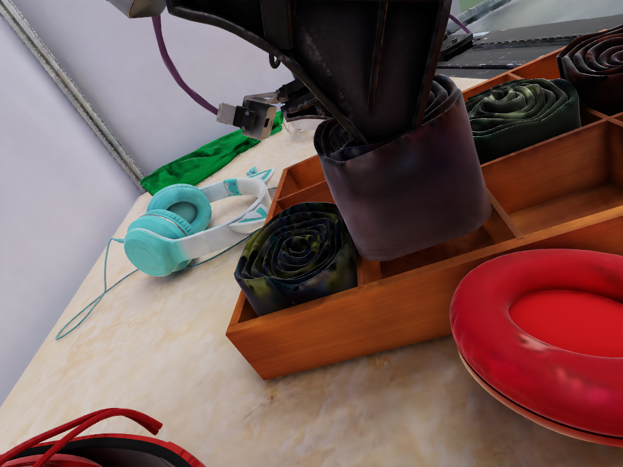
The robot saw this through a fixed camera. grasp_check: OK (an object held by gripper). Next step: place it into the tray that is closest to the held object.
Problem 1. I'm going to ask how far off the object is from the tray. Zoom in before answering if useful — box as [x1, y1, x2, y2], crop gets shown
[260, 90, 560, 390]
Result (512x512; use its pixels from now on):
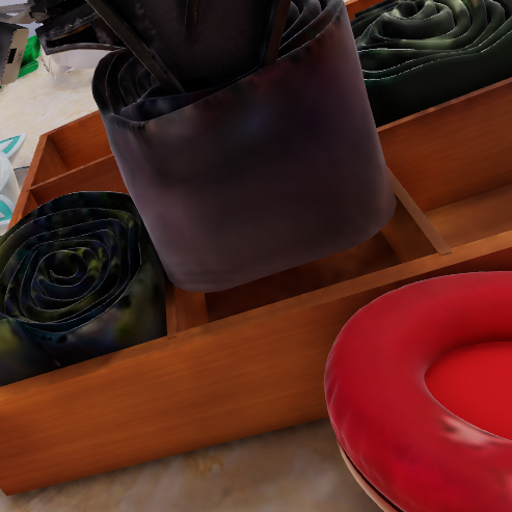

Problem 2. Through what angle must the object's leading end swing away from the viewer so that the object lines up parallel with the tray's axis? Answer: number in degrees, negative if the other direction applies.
0.5

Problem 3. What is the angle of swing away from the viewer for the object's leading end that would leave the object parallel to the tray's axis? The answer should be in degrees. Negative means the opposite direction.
0.5

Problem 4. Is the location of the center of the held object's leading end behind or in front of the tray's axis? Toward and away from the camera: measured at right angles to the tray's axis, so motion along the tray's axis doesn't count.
Behind

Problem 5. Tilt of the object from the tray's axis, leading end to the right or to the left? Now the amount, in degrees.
Right, 0.8°

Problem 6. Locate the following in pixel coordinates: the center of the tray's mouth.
(275, 227)

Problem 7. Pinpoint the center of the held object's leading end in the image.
(266, 213)

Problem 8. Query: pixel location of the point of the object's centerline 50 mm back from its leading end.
(219, 95)

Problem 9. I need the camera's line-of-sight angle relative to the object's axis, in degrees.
58.7°

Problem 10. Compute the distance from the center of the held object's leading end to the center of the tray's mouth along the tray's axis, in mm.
2.0 mm

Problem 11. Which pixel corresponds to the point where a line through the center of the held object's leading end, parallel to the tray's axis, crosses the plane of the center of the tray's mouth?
(267, 217)
